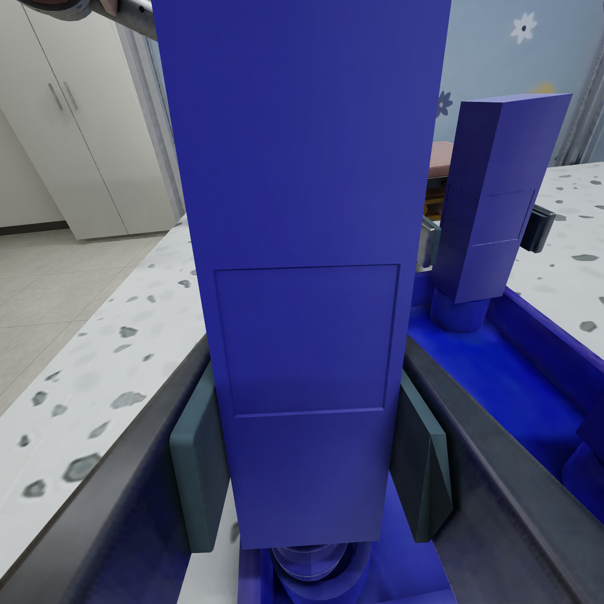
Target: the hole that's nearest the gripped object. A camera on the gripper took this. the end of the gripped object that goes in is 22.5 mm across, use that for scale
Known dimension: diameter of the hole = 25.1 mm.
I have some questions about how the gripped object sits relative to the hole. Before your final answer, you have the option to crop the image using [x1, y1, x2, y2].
[150, 264, 490, 604]
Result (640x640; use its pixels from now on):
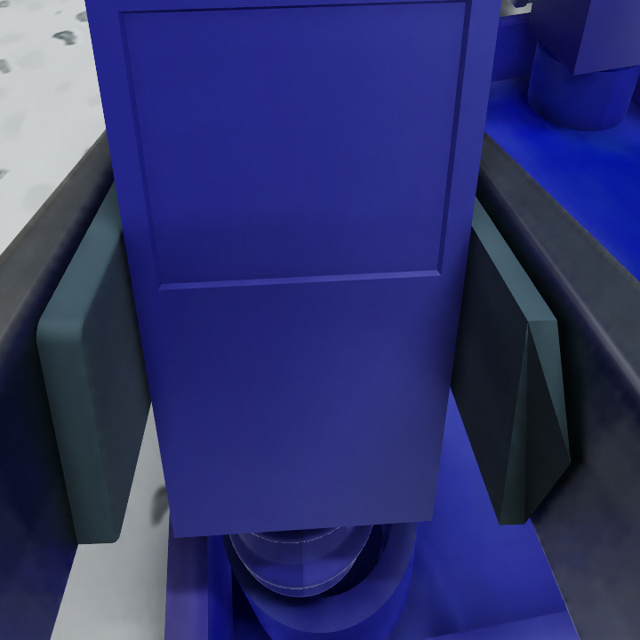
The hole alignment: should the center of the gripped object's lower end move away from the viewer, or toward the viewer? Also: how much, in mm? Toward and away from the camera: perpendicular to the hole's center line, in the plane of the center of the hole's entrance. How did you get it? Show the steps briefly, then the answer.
Leading end at x=297, y=518, hole at x=316, y=497
Gap along the axis ≈ 4.2 mm
Pushed straight in, it lands at x=300, y=527
Its miss has a component of 23.8 px toward the viewer
Scale that way ≈ 7.34 px/mm
Offset = 23.8 / 7.34 = 3.2 mm
Answer: 3.2 mm away
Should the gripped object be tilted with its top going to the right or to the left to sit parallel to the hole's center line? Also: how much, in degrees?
7° left
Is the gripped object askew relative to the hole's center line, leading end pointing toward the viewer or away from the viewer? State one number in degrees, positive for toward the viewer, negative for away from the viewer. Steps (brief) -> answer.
If it were straight, the gripped object would be seen about 17° from end-on
It's seen about 28° from end-on
Its top leans 28 - 17 = 11° away from the viewer, so its leading end points toward the viewer
Answer: +11
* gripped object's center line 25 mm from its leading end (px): x=295, y=409
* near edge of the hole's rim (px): x=339, y=595
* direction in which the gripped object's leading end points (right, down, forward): [0.02, 0.92, 0.39]
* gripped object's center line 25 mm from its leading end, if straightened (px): x=281, y=451
